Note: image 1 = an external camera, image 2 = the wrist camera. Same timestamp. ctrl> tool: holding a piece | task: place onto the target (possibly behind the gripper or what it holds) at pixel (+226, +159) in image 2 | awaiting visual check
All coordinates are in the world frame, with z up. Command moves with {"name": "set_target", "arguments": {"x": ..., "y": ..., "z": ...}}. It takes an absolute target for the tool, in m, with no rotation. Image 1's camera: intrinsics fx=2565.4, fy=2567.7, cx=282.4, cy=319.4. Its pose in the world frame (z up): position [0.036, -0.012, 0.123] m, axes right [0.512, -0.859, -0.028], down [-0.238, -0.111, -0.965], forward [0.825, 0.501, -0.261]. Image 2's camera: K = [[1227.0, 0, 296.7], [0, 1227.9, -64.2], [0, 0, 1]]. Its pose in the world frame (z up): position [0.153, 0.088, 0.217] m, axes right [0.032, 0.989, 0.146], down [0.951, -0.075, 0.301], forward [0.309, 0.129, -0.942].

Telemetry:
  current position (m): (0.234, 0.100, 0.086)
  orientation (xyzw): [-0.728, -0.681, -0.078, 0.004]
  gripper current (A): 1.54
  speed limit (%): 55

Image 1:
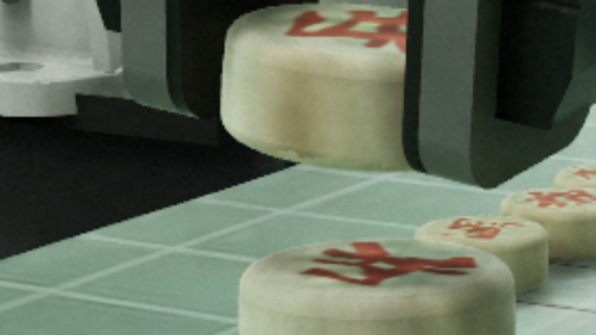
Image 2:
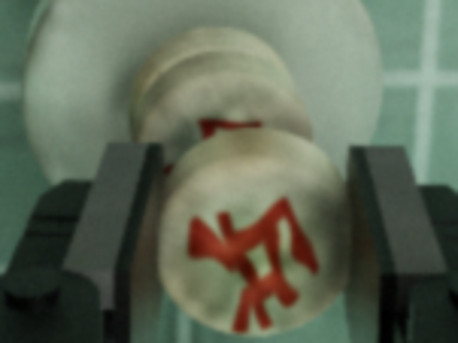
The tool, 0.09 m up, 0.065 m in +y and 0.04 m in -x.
{"name": "set_target", "arguments": {"x": 0.194, "y": 0.165, "z": 0.176}}
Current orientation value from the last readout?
[-0.728, -0.681, -0.078, 0.004]
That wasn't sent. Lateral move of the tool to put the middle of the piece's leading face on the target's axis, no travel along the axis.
{"name": "set_target", "arguments": {"x": 0.232, "y": 0.097, "z": 0.086}}
